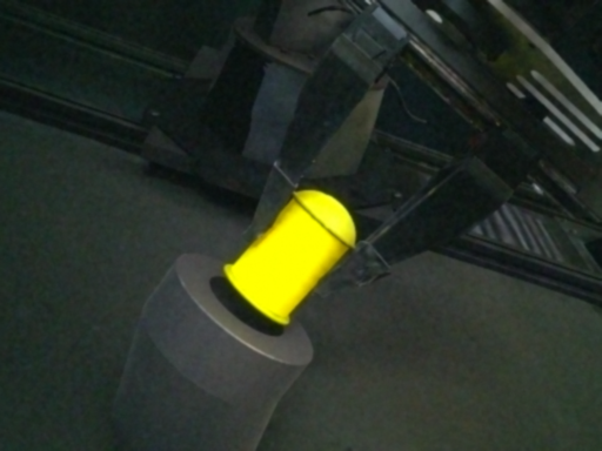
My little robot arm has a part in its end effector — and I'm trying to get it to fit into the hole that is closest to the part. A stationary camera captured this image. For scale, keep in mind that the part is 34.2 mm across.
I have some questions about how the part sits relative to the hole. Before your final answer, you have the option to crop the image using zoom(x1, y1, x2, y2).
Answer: zoom(150, 170, 360, 380)
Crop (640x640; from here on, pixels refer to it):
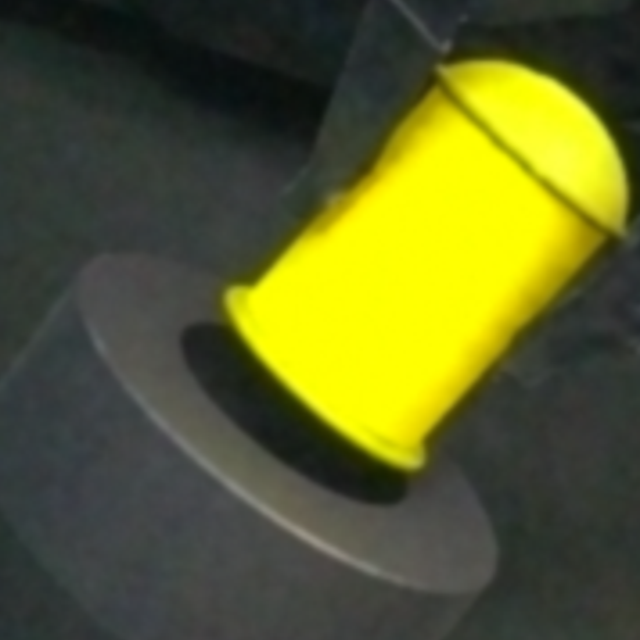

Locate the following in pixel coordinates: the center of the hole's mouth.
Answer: [295, 411]

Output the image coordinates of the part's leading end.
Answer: [321, 381]

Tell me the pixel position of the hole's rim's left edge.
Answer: [185, 327]

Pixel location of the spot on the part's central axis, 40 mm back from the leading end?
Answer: [525, 156]

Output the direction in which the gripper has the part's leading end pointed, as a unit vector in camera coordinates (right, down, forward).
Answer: [-0.67, 0.74, 0.09]

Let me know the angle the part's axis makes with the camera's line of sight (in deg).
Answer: 78°

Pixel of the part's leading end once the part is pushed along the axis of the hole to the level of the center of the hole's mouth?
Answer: [296, 413]

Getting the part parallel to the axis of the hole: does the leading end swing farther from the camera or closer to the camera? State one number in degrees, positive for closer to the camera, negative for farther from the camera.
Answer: -6

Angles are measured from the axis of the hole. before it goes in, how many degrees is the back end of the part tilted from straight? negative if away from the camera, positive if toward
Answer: -6°

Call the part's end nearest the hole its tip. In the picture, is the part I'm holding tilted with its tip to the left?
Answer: Yes
